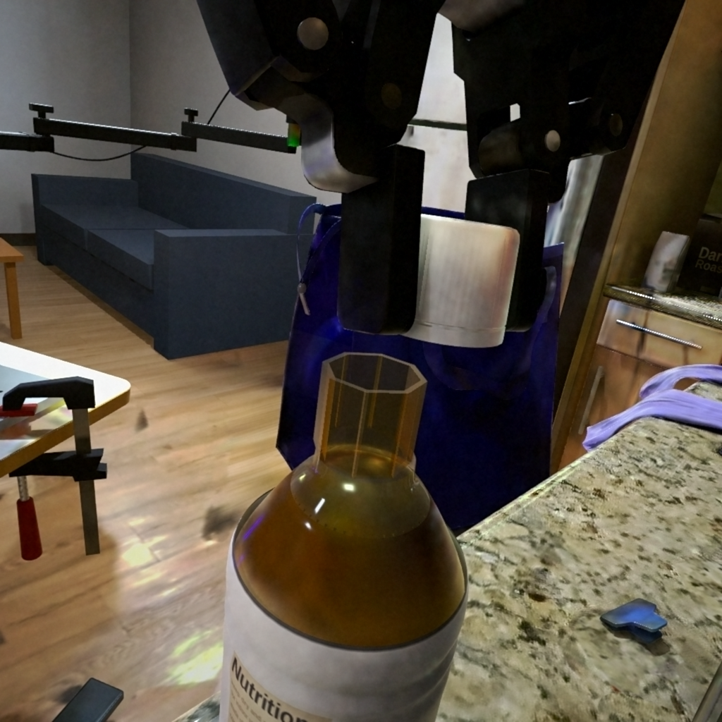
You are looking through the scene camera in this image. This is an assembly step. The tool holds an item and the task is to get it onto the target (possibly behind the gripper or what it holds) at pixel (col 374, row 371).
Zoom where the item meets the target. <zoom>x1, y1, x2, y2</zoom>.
<zoom>230, 20, 630, 420</zoom>
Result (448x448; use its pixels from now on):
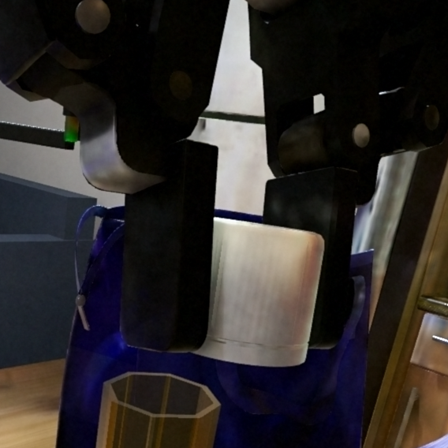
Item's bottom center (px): (232, 345)
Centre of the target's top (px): (161, 393)
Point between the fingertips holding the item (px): (231, 349)
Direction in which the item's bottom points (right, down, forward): [-0.14, 0.95, 0.28]
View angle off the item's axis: 78°
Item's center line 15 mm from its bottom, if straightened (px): (245, 275)
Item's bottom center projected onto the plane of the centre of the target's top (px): (222, 397)
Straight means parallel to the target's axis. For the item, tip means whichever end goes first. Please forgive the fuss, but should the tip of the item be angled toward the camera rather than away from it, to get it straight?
No
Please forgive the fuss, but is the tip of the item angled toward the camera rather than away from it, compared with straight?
Yes
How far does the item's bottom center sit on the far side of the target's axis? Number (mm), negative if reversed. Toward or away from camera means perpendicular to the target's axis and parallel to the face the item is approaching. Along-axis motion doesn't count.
+4
